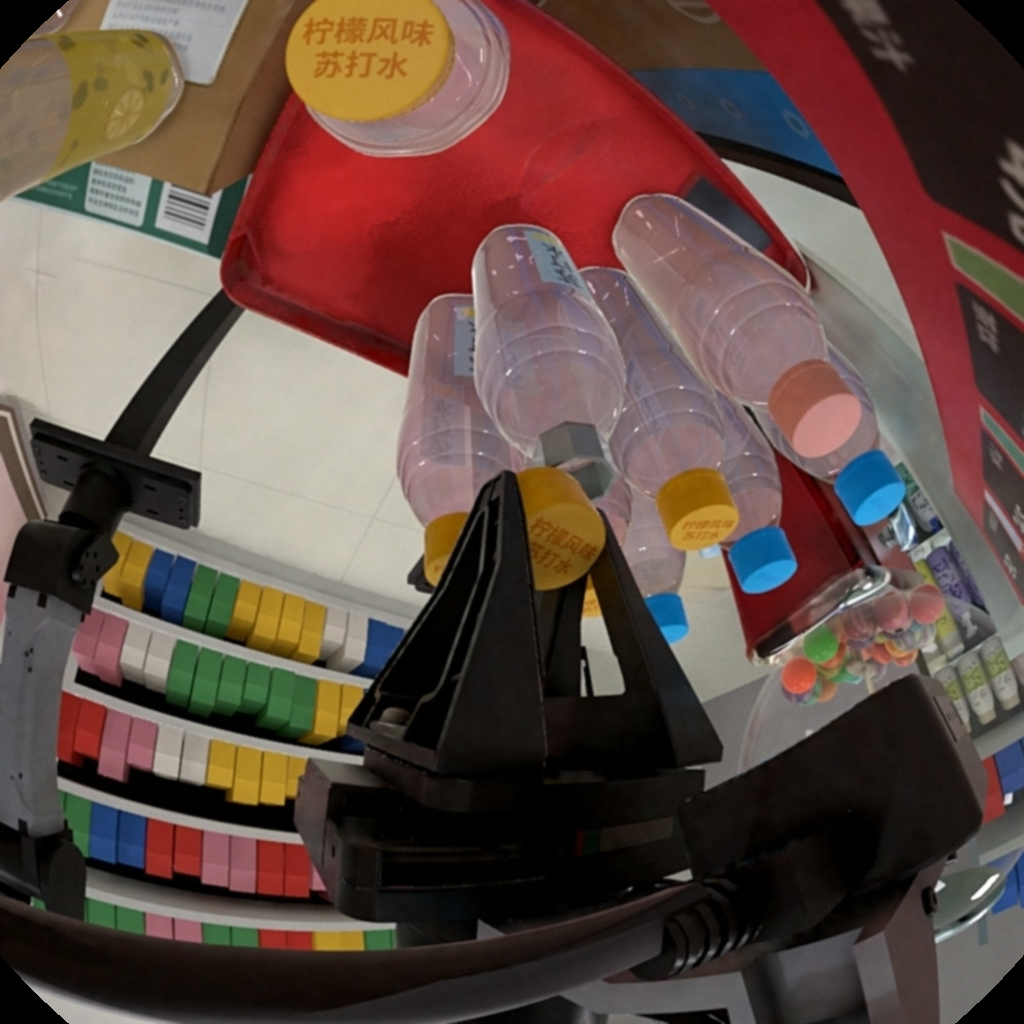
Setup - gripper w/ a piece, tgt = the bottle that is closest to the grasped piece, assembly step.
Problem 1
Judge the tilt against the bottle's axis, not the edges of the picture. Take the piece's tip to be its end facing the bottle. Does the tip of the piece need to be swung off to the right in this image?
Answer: Yes.

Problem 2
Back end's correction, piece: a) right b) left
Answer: b

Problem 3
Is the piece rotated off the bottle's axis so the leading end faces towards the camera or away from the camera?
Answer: Away

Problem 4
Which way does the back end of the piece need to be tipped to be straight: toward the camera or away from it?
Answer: The back end needs to be tipped away from the camera.
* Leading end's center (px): (535, 512)
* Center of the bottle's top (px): (578, 483)
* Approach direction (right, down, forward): [-0.09, -0.77, 0.63]
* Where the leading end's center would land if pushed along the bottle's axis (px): (531, 486)
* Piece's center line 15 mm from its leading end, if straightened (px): (541, 554)
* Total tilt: 20 degrees
